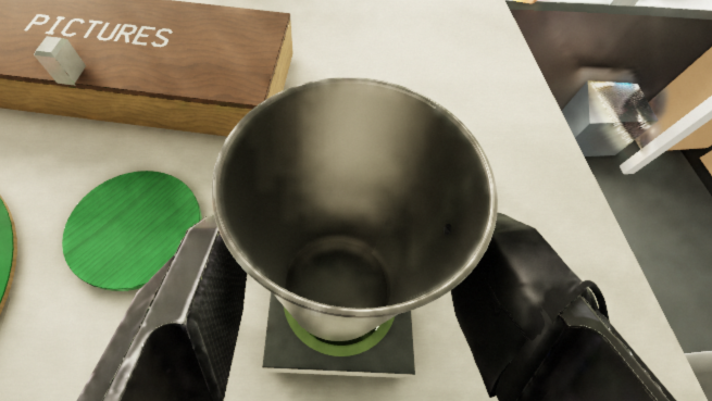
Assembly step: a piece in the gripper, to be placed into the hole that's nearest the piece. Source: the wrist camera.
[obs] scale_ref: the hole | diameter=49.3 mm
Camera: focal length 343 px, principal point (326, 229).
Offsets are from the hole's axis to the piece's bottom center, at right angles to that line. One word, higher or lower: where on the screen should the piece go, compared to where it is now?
higher
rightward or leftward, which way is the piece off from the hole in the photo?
leftward
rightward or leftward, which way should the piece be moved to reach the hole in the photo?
rightward
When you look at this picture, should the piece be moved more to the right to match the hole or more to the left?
right
